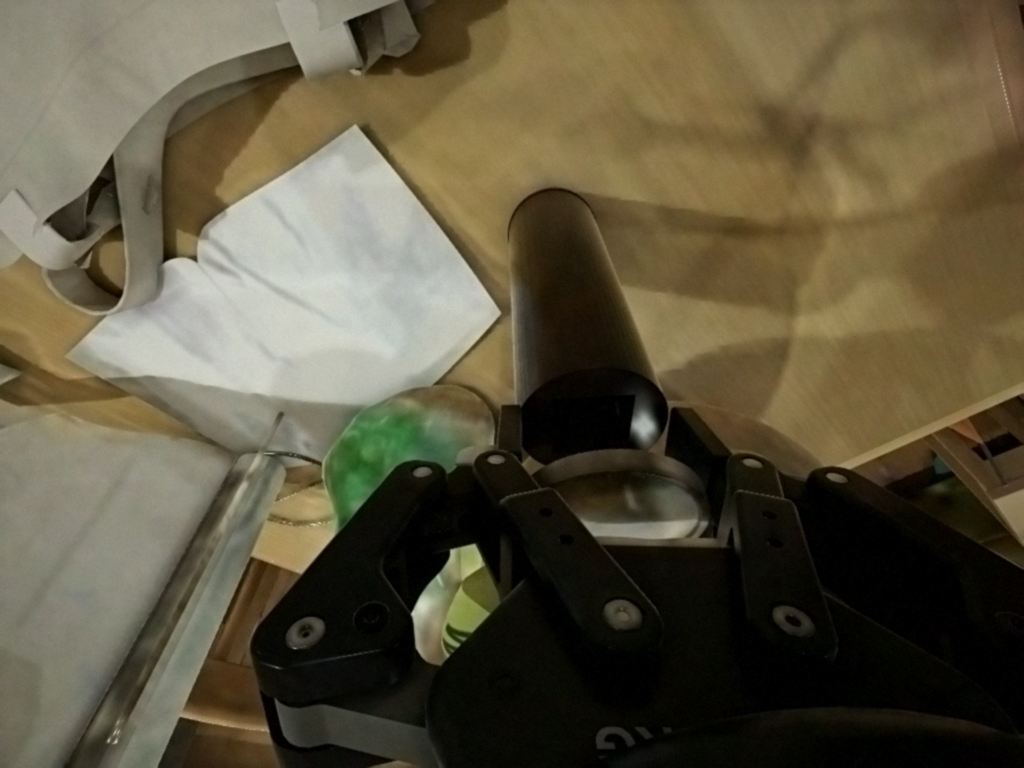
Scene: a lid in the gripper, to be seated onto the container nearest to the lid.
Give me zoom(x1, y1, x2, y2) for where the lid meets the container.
zoom(410, 280, 730, 600)
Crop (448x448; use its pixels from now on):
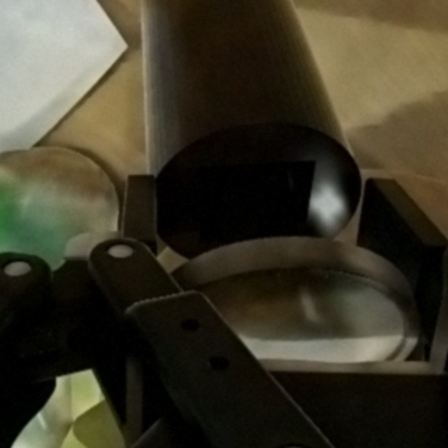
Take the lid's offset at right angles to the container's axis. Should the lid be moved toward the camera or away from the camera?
away from the camera
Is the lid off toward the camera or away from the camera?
toward the camera
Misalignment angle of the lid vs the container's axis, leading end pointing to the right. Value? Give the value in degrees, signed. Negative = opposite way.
3
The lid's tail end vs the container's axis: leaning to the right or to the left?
left
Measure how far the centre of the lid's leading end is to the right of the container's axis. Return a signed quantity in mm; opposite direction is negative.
-0.2
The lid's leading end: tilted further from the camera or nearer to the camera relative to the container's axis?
nearer
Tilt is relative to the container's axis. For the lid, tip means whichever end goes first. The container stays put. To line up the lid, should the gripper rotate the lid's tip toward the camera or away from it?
Rotate the tip 3° away from the camera.
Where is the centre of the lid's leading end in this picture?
(276, 314)
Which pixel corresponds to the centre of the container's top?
(254, 204)
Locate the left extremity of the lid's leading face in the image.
(150, 328)
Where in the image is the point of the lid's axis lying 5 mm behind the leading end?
(279, 335)
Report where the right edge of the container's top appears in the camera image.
(363, 184)
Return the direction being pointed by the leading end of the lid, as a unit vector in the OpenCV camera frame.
[0.03, -0.71, 0.71]
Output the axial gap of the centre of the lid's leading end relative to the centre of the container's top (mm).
33.7
